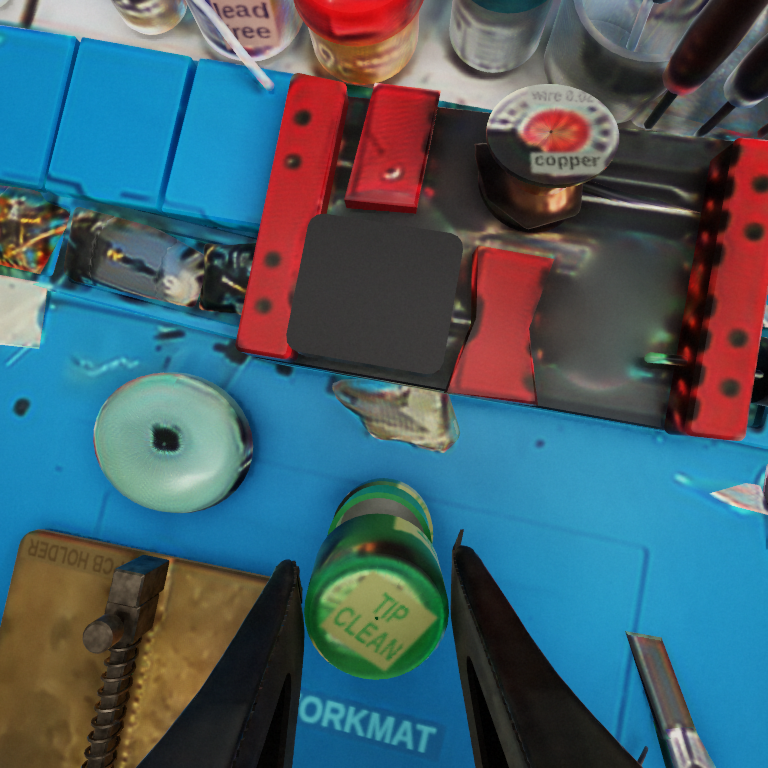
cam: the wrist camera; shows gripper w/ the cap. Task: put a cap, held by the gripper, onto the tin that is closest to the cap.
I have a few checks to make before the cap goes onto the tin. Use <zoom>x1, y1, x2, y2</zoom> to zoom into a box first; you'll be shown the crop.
<zoom>260, 470, 520, 730</zoom>
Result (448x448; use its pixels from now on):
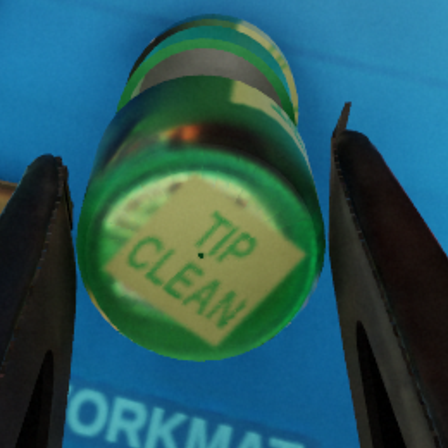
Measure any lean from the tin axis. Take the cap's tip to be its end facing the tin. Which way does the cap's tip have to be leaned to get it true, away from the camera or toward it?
Away
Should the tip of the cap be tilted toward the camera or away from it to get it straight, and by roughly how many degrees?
Away from the camera, 10°
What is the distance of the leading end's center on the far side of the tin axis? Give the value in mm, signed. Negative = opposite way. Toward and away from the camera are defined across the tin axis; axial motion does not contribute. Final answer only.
+5.1
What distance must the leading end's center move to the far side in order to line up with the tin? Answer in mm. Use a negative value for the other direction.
-5.1
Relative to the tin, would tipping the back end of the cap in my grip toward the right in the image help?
No
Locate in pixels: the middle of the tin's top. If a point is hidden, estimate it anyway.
(204,131)
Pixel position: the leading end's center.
(201,179)
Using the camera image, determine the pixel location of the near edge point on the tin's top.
(225,40)
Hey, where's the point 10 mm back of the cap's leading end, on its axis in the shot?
(201,221)
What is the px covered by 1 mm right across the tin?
7.0
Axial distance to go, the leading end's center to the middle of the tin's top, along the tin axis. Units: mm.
Hard to tell from nearly end-on: about 0 to 8 mm. A look from the side would settle it.
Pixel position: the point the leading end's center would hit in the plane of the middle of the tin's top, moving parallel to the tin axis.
(203,168)
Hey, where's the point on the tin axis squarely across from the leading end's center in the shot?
(202,140)
